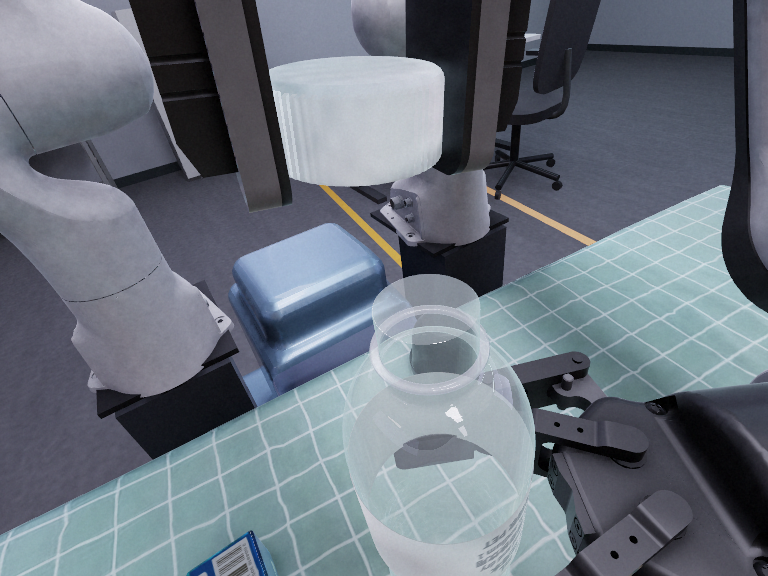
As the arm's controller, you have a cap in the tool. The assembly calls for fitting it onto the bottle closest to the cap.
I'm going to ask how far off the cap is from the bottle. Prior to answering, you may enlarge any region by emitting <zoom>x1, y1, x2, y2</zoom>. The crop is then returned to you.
<zoom>110, 0, 580, 470</zoom>
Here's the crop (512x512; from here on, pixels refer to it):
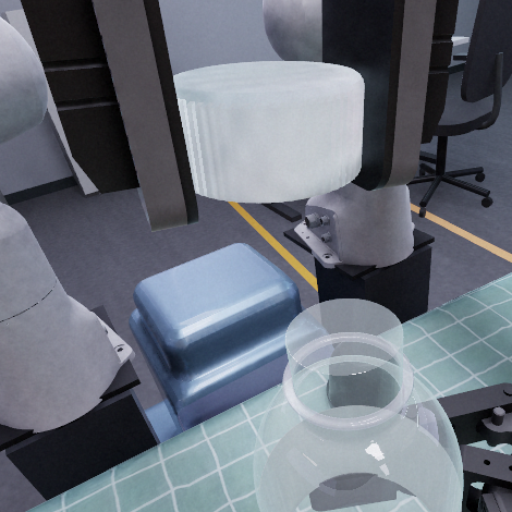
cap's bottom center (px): x=269, y=167
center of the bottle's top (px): x=343, y=332
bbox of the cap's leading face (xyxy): [177, 140, 360, 204]
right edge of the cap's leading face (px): x=360, y=163
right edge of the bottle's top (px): x=402, y=325
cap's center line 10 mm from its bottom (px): x=265, y=102
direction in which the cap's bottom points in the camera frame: [0.03, 0.79, 0.61]
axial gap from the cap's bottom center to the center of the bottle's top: 3.84 cm
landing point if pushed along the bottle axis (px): x=298, y=339
